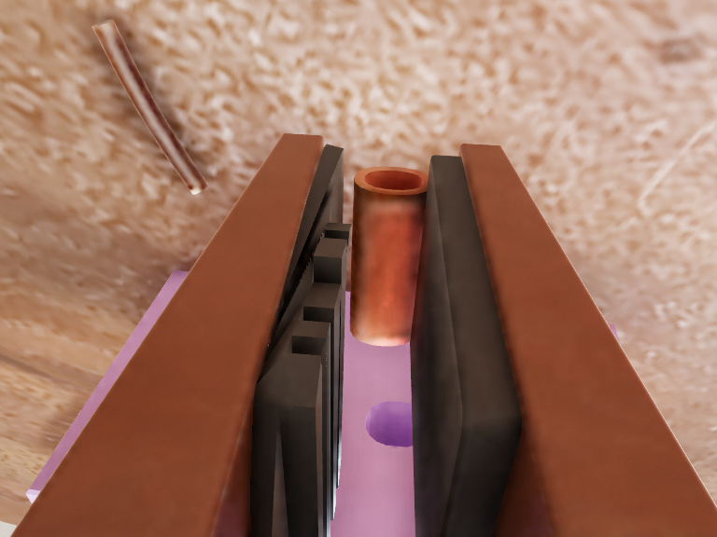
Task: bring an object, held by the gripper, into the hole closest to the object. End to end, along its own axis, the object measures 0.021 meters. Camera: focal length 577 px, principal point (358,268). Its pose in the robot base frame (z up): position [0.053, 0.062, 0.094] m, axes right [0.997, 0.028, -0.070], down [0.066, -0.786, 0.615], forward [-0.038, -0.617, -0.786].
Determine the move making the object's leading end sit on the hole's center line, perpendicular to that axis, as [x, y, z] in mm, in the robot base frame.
[3.6, 0.0, -4.8]
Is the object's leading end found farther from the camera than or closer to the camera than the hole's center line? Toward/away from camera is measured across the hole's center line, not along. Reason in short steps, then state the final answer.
Leading end at (382,328), hole at (397,423)
Gap along the axis ≈ 25.7 mm
Pushed straight in, it lands at (373,447)
Its miss has a component of 26.6 px closer to the camera
Scale that way ≈ 5.3 px/mm
Offset = 26.6 / 5.3 = 5.0 mm
So: Closer
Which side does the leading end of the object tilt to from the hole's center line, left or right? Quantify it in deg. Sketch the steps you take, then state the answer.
Leading end at (382,328)
20 mm back along its center line: (393,185)
If it were straight, that would be at (393,192)
The difference has a component of 1.4 px left
At about 9.31 px/mm, that's 1.4 / 9.31 = 0.2 mm
Its back end leans asin(0.2 / 20) = 1° that way, so its leading end points right
So: Right, 1°
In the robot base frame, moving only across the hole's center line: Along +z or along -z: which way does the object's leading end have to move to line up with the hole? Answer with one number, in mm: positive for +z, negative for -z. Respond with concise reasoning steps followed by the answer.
Move right ≈ 3.4 mm, along [1.00, 0.00, 0.05]
Move farther from the camera ≈ 5.0 mm, along [0.05, 0.00, -1.00]
z: 3.4 × 0.05 + 5.0 × -1.0 = -4.8 mm
So: -4.8
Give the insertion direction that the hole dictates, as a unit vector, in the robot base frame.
[0.00, -1.00, 0.00]
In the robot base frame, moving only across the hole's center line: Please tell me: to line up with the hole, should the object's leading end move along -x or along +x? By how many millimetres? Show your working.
Move right ≈ 3.4 mm, along [1.00, 0.00, 0.05]
Move farther from the camera ≈ 5.0 mm, along [0.05, 0.00, -1.00]
x: 3.4 × 1.0 + 5.0 × 0.05 = 3.6 mm
So: +x, 3.6 mm
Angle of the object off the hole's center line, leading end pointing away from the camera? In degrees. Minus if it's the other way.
-5
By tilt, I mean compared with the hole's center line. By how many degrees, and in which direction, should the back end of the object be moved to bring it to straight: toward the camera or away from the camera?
5°, toward the camera
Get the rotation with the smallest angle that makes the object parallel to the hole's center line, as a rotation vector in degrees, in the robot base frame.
[5, 0, 0]
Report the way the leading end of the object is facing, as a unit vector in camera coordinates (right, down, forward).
[-0.03, 0.83, 0.55]
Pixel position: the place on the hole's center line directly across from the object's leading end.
(411,304)
